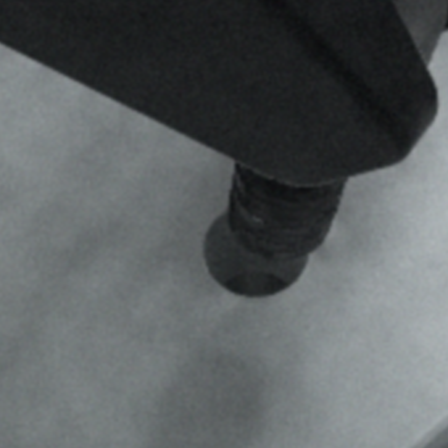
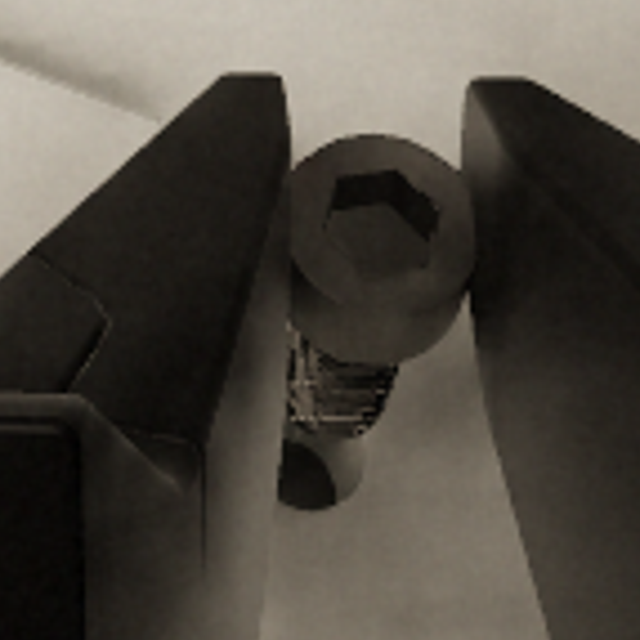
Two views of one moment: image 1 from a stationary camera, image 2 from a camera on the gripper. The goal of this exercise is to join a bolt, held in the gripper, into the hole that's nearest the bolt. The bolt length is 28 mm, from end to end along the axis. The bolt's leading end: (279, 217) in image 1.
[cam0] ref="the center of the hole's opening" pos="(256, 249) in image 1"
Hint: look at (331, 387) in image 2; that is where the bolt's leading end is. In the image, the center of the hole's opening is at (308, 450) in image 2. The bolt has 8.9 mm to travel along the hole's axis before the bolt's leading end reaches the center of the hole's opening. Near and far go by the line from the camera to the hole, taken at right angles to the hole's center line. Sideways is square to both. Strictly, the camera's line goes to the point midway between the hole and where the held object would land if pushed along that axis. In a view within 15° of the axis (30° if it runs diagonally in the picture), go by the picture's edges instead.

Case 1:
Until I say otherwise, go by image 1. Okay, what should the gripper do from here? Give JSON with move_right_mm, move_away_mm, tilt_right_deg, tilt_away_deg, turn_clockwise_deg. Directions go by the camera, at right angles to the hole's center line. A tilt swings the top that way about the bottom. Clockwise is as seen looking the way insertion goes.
{"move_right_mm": -1.8, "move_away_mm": 1.6, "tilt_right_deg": -5, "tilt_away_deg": 0, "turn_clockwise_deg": 0}
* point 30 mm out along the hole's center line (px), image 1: (262, 27)
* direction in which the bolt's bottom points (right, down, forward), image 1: [-0.29, 0.48, 0.83]
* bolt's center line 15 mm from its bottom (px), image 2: (355, 307)
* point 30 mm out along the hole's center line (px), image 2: (380, 328)
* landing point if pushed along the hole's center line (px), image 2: (313, 420)
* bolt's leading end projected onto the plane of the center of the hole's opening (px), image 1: (276, 266)
